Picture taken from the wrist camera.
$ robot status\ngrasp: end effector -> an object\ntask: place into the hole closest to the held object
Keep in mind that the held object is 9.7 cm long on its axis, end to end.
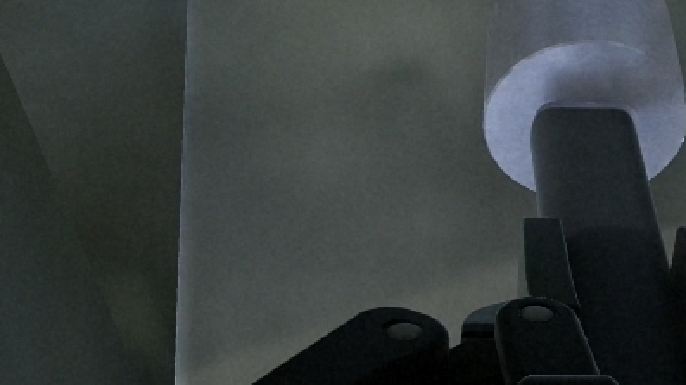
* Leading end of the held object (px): x=579, y=122
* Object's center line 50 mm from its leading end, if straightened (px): x=591, y=283
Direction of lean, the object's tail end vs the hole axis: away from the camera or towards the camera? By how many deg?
Towards, 1.2 degrees
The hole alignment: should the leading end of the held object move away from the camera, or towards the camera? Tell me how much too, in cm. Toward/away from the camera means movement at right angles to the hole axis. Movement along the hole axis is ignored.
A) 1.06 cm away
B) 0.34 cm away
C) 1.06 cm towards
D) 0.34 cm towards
A
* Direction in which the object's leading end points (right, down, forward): [-0.04, -0.70, 0.71]
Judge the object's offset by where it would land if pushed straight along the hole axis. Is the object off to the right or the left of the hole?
It's off to the left.
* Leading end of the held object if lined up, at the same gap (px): x=587, y=155
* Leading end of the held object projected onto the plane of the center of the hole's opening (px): x=578, y=94
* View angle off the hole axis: 39.7 degrees
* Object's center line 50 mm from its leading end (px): x=607, y=278
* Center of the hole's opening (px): x=585, y=127
